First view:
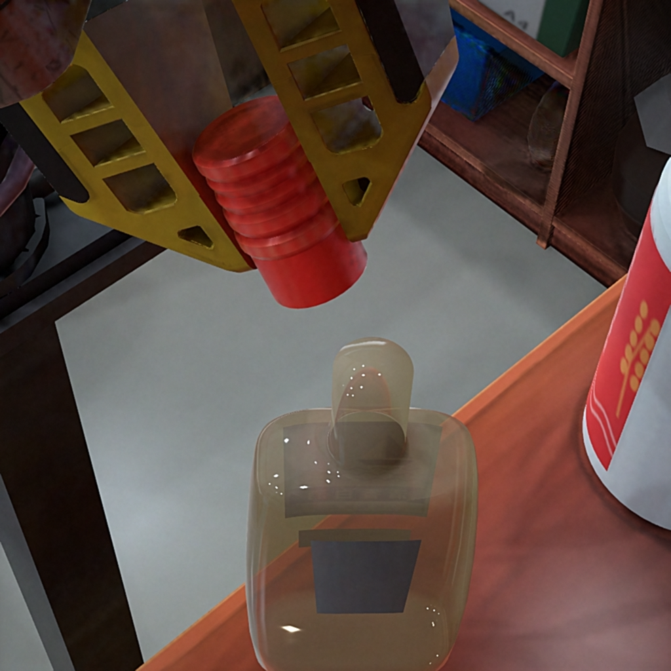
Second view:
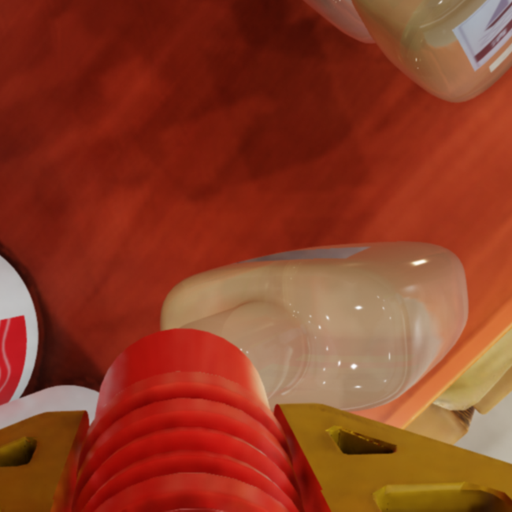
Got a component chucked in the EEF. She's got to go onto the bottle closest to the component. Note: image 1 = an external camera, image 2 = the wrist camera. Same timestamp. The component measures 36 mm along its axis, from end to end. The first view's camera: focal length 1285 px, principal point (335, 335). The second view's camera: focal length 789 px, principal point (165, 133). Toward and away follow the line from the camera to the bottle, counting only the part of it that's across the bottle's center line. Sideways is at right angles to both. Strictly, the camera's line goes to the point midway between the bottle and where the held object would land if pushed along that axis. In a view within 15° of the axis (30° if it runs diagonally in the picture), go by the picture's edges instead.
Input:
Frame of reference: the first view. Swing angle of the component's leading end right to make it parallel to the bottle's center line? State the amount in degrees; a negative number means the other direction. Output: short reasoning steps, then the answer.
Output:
Leading end at (320, 276)
30 mm back along its center line: (258, 155)
If it were straight, that would be at (323, 172)
The difference has a component of 67.2 px left
At about 5.4 px/mm, that's 67.2 / 5.4 = 12.4 mm
Its back end leans asin(12.4 / 30) = 24° that way, so its leading end points right
=> -24
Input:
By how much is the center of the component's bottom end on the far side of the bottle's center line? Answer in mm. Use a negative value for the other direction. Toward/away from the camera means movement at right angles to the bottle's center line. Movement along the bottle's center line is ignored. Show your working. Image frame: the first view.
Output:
The first view: leading end at (320, 276), bottle at (373, 369)
The second view: leading end at (182, 406), bottle at (206, 374)
Let g be the gap along the axis, d the offset away from the first view's camera, and s the offset to the right in the first view
s ≈ -12.2 mm
In the first view it looks 17.9 mm out along the axis: 0.57 g + 0.82 d + 0.03 s = 17.9
In the second view it looks 2.1 mm across the axis (down is positive): 0.88 d - 0.47 s = 2.1
Solving: g = 38.0 mm, d = -4.1 mm
=> -4.1
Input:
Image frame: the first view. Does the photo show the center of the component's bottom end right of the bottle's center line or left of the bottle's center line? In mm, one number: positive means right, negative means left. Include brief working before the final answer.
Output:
Leading end at (320, 276), bottle at (373, 369)
Gap along the axis ≈ 37.7 mm
Pushed straight on, it lands at (318, 381)
Its miss has a component of 53.9 px left
Scale that way ≈ 4.43 px/mm
Offset = 53.9 / 4.43 = 12.2 mm
=> -12.2
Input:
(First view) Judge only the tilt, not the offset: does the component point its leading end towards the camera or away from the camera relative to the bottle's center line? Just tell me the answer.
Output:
Towards
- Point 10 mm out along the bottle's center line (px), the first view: (375, 343)
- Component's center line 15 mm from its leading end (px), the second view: (185, 475)
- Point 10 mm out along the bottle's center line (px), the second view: (183, 386)
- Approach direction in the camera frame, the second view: [0.43, 0.08, 0.90]
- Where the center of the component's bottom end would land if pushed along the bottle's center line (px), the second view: (274, 355)
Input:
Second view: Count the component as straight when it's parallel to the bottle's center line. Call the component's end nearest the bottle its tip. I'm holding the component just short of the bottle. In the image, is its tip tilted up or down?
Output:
Up
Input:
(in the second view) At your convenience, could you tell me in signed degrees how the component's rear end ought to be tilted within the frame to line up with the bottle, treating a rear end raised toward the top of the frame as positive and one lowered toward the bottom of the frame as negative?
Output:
+24°
